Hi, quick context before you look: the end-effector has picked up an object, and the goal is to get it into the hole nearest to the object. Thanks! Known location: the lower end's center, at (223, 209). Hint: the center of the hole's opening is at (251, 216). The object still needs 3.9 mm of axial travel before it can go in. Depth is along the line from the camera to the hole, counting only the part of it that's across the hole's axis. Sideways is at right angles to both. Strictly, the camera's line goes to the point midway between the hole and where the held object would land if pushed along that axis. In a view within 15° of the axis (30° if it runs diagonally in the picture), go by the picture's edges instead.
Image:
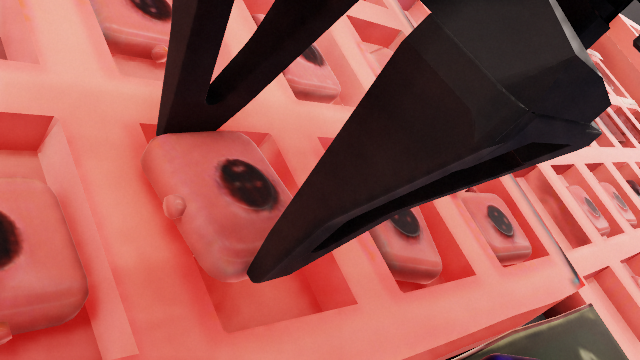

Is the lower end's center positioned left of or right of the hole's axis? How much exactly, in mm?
Left, 6.7 mm
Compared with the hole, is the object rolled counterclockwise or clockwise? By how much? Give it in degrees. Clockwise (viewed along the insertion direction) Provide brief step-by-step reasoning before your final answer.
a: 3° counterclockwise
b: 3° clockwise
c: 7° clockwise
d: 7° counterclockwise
Across its lower end, its midline runs from (184, 149) to (265, 274)
Matched to the hole, that would run from (191, 149) to (258, 276)
So it's rolled about 7° counterclockwise
Final answer: d
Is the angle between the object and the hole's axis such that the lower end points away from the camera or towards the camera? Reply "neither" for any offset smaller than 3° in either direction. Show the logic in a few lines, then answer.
Lower end at (223, 209)
10 mm back along its center line: (242, 183)
If it were straight, that would be at (244, 186)
The difference has a component of 0.5 px away from the camera
At about 2.53 px/mm, that's 0.5 / 2.53 = 0.2 mm
Its tail end leans asin(0.2 / 10) = 1° that way, so its lower end points towards the camera
Final answer: neither
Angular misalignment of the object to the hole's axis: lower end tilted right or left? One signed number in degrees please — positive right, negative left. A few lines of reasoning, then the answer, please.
Lower end at (223, 209)
10 mm back along its center line: (242, 183)
If it were straight, that would be at (244, 186)
The difference has a component of 3.3 px left
At about 4.09 px/mm, that's 3.3 / 4.09 = 0.8 mm
Its tail end leans asin(0.8 / 10) = 5° that way, so its lower end points right
Final answer: 5
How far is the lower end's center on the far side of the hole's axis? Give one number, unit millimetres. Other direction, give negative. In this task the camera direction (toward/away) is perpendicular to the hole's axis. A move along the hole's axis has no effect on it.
-10.3
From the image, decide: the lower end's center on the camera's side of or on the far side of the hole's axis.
Camera's side
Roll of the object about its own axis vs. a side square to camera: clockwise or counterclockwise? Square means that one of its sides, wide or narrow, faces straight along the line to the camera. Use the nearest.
Clockwise
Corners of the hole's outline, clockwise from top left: (137, 122), (271, 133), (358, 304), (224, 335)
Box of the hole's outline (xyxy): [137, 122, 358, 335]
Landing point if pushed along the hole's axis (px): (215, 217)
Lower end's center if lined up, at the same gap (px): (259, 208)
